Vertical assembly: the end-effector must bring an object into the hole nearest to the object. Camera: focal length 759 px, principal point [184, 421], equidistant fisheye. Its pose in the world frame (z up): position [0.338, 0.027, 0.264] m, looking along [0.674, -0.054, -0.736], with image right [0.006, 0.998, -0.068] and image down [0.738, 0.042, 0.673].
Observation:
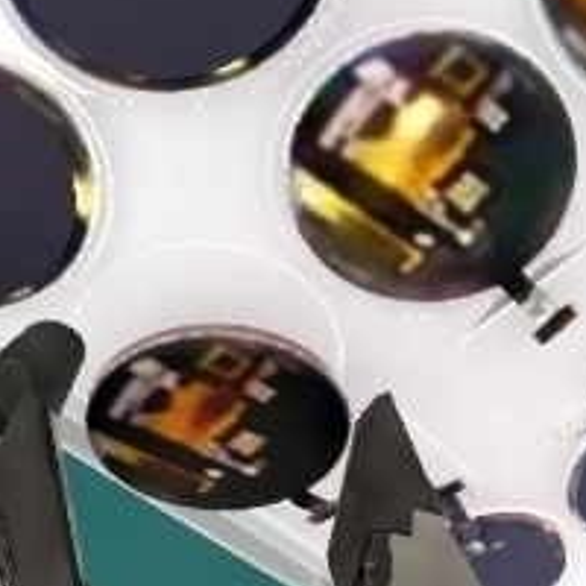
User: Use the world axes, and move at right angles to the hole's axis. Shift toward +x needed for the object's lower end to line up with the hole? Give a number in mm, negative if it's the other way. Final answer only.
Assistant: -6.0

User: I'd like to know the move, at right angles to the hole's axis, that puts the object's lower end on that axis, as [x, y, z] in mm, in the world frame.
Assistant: [-6.0, -2.9, 0.0]

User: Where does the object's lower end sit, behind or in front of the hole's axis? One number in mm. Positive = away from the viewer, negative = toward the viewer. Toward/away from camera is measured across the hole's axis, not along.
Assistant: 6.0

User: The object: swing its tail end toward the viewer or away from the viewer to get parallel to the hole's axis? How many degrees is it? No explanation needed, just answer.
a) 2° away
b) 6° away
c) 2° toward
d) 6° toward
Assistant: d

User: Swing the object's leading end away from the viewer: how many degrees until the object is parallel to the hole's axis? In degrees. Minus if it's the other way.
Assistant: 6

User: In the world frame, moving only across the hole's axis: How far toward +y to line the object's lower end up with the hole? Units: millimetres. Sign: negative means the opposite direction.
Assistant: -2.9

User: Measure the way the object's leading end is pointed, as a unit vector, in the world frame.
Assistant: [-0.10, -0.01, -0.99]

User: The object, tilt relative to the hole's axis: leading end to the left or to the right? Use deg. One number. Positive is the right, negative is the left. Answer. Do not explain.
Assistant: -1

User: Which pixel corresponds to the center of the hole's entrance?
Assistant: [203, 369]

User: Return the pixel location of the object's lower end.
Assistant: [217, 421]

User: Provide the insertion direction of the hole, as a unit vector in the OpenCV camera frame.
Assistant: [0.07, -0.67, 0.74]

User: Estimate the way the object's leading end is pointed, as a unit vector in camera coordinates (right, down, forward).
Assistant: [0.05, -0.74, 0.66]

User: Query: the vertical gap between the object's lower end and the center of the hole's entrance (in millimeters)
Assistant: 6.7 mm

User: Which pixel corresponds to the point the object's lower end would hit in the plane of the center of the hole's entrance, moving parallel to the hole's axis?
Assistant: [219, 396]
